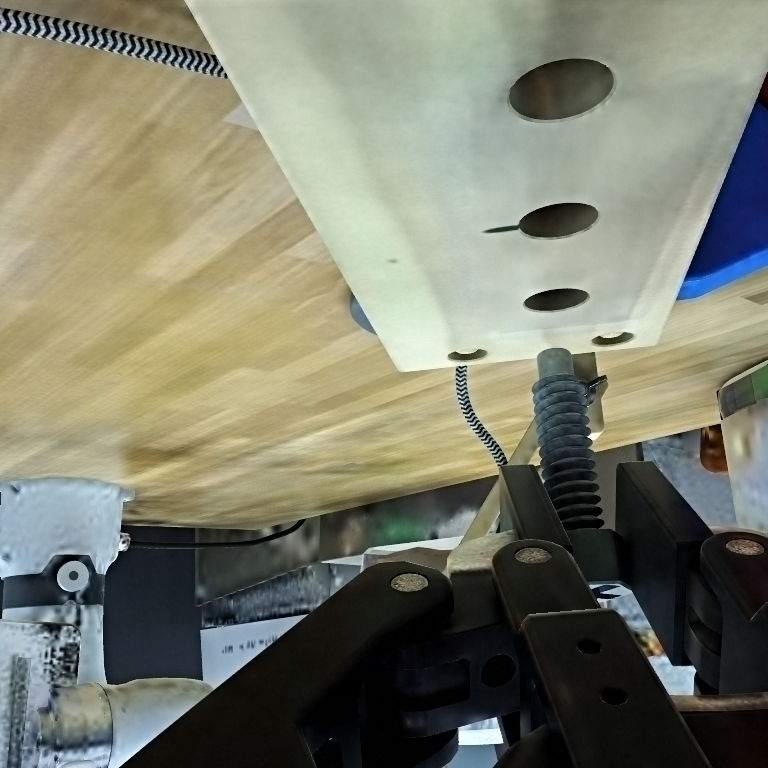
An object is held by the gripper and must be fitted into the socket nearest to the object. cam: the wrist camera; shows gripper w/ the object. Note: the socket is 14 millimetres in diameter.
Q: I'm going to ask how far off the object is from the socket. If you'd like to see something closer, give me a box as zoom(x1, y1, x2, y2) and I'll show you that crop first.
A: zoom(360, 220, 680, 540)
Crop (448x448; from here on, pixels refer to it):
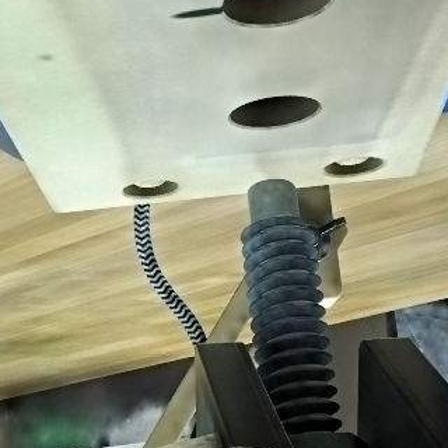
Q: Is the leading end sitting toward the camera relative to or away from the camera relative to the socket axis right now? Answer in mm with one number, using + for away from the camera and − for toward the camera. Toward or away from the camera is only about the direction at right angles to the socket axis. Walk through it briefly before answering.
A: Leading end at (270, 188), socket at (274, 113)
Gap along the axis ≈ 13.4 mm
Pushed straight in, it lands at (261, 107)
Its miss has a component of 7.3 px toward the camera
Scale that way ≈ 2.22 px/mm
Offset = 7.3 / 2.22 = 3.3 mm
Final answer: -3.3
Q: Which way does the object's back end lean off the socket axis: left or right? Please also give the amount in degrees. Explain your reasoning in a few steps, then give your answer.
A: Leading end at (270, 188)
30 mm back along its center line: (295, 373)
If it were straight, that would be at (293, 381)
The difference has a component of 3.0 px right
At about 7.0 px/mm, that's 3.0 / 7.0 = 0.4 mm
Its back end leans asin(0.4 / 30) = 1° that way, so its leading end points left
Final answer: Right, 1 deg
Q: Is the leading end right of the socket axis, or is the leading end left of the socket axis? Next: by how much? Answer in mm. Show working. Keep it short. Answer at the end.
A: Leading end at (270, 188), socket at (274, 113)
Gap along the axis ≈ 13.4 mm
Pushed straight in, it lands at (261, 107)
Its miss has a component of 12.2 px left
Scale that way ≈ 6.44 px/mm
Offset = 12.2 / 6.44 = 1.9 mm
Final answer: Left, 1.9 mm
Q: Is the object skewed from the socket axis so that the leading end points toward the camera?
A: No
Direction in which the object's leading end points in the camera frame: [-0.03, -0.90, 0.43]
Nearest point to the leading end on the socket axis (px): (284, 193)
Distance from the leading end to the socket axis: 3.8 mm
